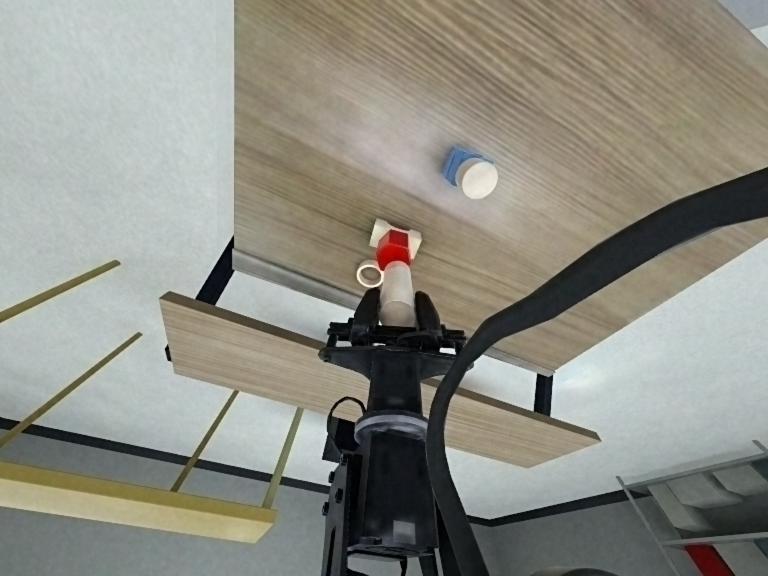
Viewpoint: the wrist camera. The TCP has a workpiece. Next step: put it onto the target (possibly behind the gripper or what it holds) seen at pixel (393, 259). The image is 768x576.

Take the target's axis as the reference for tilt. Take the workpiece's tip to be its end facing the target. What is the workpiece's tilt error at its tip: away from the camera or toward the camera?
The tip is off by 9° away from the camera.
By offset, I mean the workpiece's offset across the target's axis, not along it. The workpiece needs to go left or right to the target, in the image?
Left
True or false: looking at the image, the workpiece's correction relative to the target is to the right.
False
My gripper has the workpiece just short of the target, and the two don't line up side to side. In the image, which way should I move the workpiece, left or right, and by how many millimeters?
Left, 5 mm
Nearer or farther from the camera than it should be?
farther
